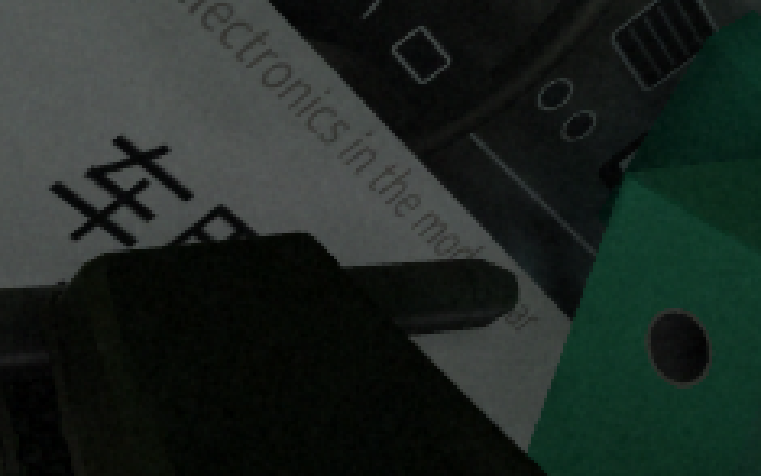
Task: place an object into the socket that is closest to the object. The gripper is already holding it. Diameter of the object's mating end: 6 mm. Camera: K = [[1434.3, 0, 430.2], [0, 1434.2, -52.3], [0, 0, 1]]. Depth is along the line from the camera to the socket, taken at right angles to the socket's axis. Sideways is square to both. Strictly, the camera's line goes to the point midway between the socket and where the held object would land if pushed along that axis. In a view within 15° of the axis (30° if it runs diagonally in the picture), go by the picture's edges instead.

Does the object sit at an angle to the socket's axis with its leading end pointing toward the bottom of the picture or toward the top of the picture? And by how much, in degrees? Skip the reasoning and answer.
4° down
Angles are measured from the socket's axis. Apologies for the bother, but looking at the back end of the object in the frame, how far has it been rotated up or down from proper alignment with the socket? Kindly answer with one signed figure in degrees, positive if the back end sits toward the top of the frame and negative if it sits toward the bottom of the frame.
+4°
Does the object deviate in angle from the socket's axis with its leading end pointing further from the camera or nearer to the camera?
Nearer
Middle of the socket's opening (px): (678,347)
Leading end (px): (502,290)
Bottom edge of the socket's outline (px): (688,382)
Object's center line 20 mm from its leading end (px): (337,305)
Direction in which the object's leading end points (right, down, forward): [0.70, 0.11, 0.71]
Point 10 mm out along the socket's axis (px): (624,362)
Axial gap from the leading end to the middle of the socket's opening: 29 mm
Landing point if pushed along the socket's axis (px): (675,256)
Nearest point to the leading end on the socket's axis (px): (504,397)
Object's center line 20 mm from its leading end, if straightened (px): (345,321)
